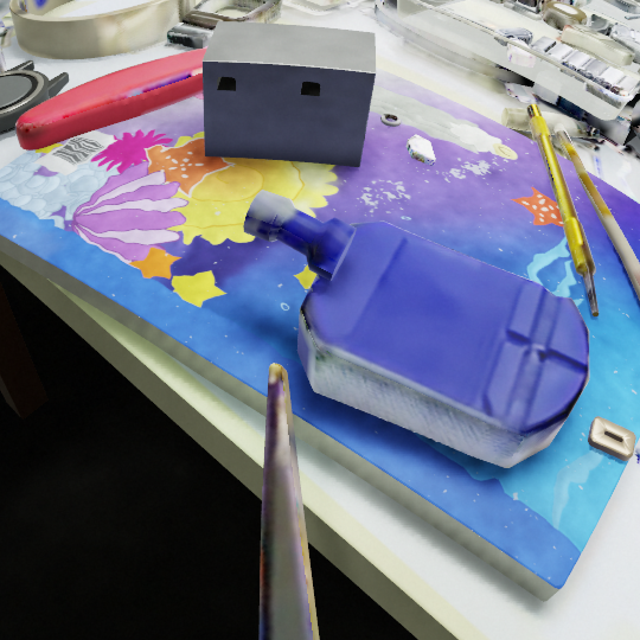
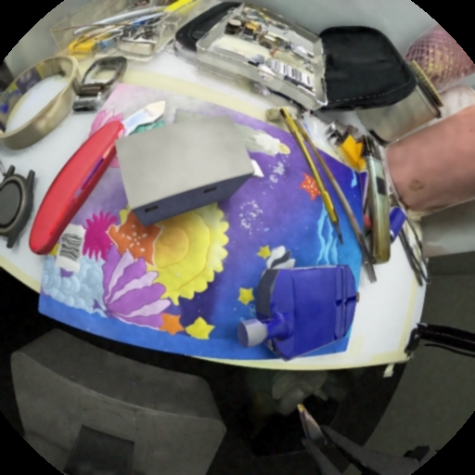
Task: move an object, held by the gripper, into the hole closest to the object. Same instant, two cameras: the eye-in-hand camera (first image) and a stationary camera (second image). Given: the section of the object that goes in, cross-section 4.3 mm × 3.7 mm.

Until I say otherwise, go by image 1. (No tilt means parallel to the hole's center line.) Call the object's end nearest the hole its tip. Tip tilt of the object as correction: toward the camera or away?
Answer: As correction, the tip should be tilted 13° away from the camera.

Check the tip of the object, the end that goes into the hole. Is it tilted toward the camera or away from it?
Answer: Toward the camera

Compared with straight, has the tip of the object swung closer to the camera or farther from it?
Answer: closer

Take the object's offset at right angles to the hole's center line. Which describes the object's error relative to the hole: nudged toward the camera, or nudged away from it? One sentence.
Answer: It's nudged toward the camera.

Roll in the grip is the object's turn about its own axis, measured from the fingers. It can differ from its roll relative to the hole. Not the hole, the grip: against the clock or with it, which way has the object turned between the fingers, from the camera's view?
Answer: against

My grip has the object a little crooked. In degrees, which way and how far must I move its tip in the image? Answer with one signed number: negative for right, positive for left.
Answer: -7°

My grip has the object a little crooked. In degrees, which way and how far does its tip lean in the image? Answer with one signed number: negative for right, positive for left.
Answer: 7°

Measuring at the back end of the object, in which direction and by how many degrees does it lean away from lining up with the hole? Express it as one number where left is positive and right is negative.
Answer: -7°

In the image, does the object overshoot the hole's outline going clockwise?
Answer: No.

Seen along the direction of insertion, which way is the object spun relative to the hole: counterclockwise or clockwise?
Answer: It's spun counterclockwise.
